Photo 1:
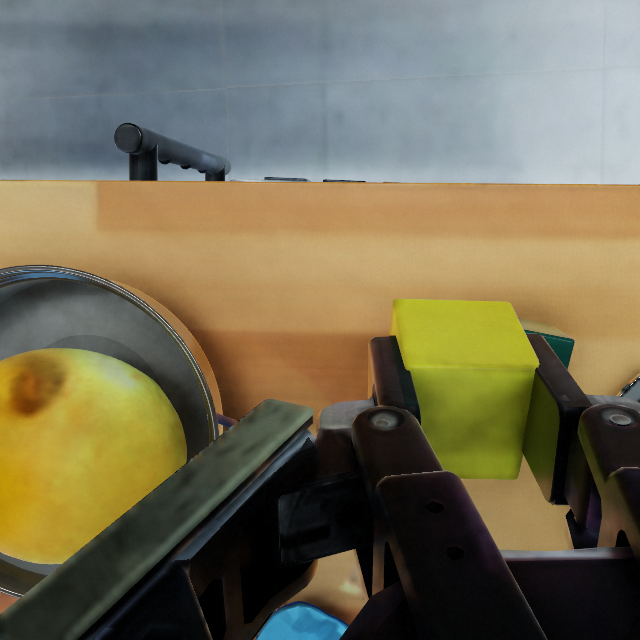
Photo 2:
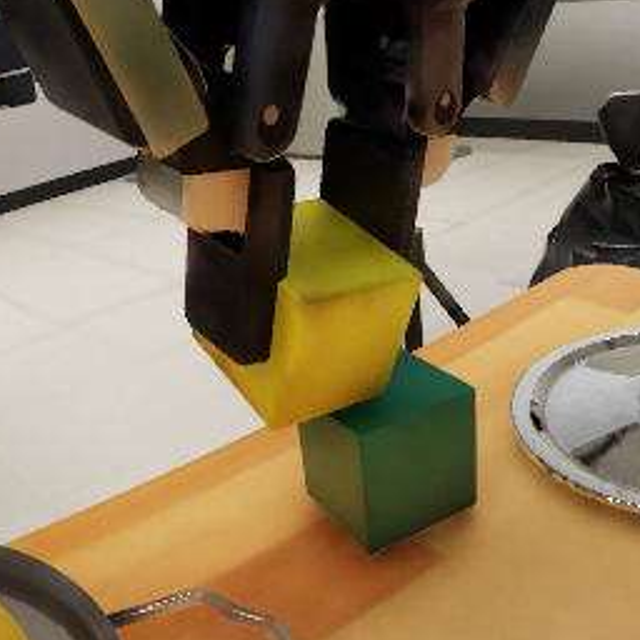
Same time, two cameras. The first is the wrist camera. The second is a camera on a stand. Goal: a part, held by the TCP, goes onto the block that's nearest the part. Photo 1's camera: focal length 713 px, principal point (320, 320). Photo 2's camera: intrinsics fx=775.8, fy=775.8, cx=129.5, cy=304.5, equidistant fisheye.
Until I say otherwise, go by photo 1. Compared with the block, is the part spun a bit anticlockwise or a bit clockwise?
anticlockwise
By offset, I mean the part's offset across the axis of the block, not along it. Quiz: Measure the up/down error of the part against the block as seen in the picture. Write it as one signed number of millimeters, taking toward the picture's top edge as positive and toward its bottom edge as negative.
+9.4 mm
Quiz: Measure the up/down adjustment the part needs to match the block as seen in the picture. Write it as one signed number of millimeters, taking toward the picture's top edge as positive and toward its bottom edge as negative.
-9.4 mm
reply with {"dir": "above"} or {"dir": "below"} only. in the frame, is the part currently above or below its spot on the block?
{"dir": "above"}
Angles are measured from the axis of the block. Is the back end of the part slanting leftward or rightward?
It slants rightward.
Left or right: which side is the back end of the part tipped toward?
Right
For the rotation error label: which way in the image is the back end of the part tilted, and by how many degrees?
Right, 6°
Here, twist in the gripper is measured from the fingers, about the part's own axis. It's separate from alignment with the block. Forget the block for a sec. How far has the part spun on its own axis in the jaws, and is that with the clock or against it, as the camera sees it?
3 degrees with the clock
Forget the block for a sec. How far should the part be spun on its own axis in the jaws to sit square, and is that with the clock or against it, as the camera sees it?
3 degrees against the clock
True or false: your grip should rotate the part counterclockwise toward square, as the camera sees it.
True
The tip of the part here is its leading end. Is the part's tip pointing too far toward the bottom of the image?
No
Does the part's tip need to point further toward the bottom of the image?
Yes
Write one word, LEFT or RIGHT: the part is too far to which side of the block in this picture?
LEFT
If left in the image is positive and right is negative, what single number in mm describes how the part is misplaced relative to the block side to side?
+17.0 mm
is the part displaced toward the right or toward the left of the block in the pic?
toward the left
